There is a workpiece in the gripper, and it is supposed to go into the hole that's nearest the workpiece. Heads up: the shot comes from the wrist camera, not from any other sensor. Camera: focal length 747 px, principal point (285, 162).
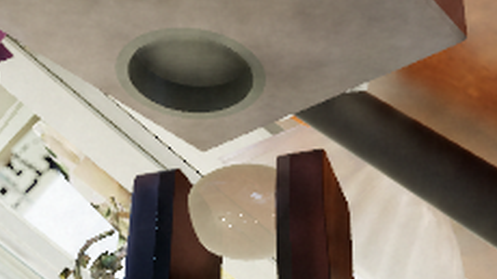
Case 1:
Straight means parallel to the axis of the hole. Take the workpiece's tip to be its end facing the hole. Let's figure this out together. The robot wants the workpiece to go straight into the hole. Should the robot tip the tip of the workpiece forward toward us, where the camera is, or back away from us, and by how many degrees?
Forward toward us, 7 degrees.
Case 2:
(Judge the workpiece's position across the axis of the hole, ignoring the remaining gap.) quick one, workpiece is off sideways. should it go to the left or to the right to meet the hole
to the left
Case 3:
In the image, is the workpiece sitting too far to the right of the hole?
Yes
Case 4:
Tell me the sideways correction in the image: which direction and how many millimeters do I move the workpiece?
Left, 11.4 mm
